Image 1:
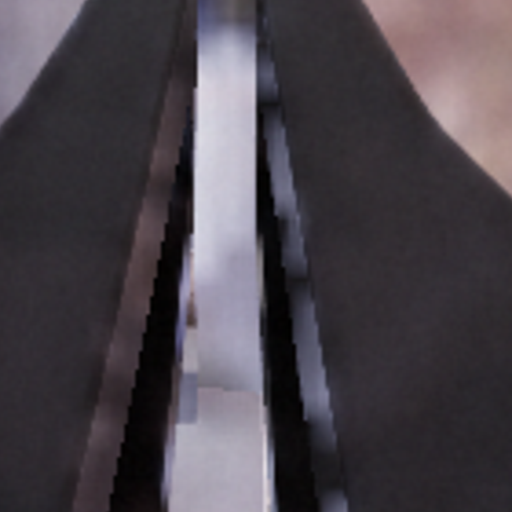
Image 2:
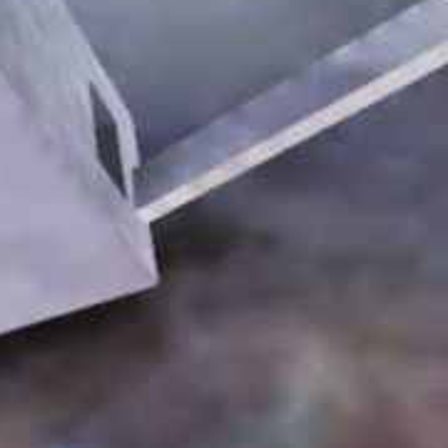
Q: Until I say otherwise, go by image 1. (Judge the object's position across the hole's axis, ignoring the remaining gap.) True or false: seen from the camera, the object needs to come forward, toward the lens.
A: False

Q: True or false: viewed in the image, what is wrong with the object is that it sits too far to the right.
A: True

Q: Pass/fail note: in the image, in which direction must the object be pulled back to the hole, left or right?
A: Left

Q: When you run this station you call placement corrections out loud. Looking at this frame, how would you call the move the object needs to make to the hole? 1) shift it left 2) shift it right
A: 1

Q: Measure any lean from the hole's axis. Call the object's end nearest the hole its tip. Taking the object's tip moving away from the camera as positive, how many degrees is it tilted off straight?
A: 13°

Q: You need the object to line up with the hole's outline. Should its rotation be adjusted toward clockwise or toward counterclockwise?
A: It should be adjusted toward counterclockwise.
